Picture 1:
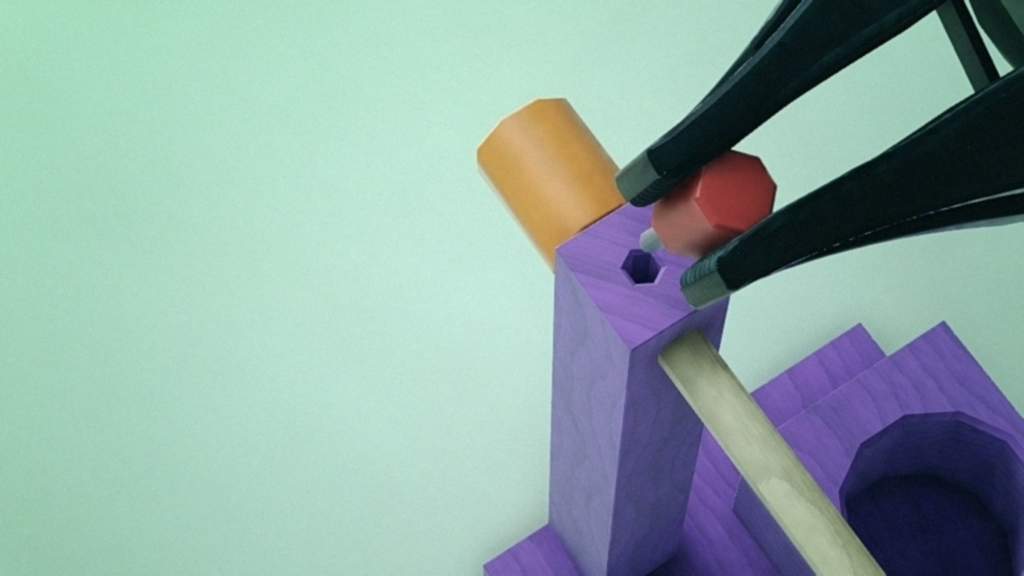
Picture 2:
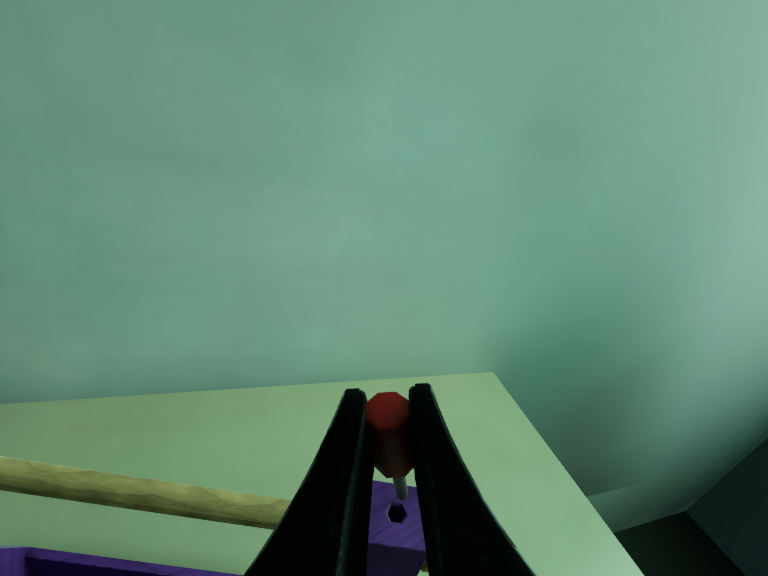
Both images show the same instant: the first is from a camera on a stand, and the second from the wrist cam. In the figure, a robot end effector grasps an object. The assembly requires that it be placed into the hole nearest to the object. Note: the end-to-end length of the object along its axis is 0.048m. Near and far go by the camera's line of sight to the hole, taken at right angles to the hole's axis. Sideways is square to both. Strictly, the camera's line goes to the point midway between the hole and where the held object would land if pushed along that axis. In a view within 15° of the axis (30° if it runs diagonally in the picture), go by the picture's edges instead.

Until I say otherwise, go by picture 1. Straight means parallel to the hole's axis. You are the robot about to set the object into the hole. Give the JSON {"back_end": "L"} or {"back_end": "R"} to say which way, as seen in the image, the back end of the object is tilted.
{"back_end": "R"}
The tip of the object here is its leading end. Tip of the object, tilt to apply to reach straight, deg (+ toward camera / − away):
12°
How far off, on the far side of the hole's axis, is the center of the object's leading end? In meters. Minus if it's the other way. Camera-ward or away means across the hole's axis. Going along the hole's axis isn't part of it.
0.0002
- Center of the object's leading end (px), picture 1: [645, 244]
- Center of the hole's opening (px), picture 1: [643, 267]
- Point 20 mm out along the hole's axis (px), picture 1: [648, 220]
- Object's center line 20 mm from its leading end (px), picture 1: [681, 223]
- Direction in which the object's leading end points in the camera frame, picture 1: [-0.24, 0.15, 0.96]
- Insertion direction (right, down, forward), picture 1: [0.01, 0.39, 0.92]
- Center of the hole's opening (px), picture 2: [395, 512]
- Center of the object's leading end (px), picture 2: [402, 498]
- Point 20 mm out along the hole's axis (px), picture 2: [410, 479]
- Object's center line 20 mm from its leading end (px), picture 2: [396, 465]
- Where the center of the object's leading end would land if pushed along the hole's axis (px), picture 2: [396, 513]
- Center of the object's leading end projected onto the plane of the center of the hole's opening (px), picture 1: [643, 266]
